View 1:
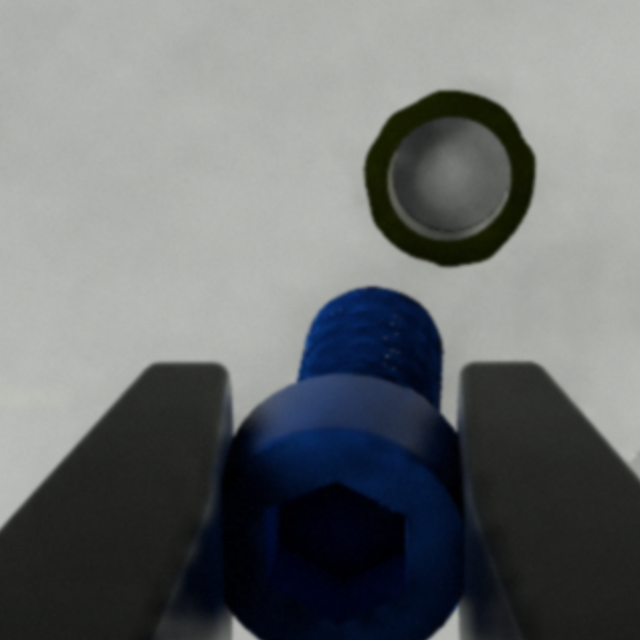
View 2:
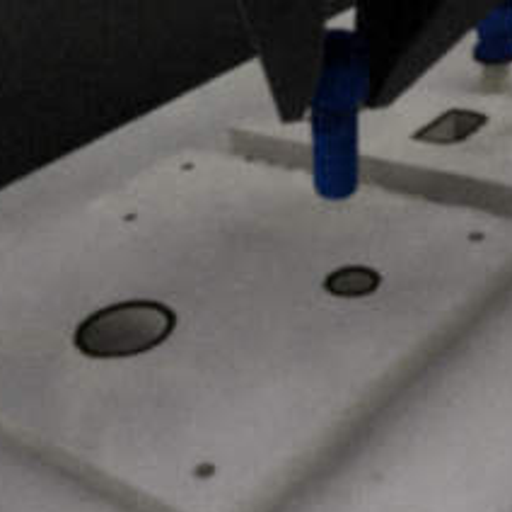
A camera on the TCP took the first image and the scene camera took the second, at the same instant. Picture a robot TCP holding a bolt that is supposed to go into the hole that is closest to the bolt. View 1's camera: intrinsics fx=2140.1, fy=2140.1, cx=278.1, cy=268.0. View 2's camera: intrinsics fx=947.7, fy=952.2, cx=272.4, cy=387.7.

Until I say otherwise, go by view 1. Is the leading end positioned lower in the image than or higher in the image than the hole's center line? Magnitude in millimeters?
Lower, 8.5 mm

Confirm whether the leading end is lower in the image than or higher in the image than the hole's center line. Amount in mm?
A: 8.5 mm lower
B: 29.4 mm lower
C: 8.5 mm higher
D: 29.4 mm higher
A

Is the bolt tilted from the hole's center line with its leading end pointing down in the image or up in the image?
Up

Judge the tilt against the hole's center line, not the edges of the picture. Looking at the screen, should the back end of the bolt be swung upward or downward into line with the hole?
upward

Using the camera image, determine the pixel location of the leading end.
(374, 347)

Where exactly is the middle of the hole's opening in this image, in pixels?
(449, 179)

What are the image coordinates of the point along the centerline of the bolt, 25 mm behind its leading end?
(343, 525)

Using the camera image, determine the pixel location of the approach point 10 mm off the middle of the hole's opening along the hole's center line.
(447, 188)

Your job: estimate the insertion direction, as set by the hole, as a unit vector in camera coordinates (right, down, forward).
[0.10, -0.10, 0.99]

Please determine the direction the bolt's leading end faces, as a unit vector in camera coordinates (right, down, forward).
[0.10, -0.32, 0.94]

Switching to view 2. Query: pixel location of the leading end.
(336, 186)

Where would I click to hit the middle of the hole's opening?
(352, 281)

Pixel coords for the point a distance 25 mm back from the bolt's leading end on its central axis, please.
(331, 67)

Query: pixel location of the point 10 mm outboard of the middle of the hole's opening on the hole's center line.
(349, 239)

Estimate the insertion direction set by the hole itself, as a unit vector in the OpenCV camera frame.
[0.12, 0.79, 0.60]

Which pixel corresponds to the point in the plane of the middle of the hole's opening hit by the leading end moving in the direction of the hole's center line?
(346, 305)

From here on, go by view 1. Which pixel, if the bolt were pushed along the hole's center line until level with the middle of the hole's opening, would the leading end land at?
(393, 296)

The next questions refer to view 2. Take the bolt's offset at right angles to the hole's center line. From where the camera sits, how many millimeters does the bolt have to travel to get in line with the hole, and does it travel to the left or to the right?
1.7 mm, to the right

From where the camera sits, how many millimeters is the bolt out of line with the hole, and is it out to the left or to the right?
1.7 mm, to the left
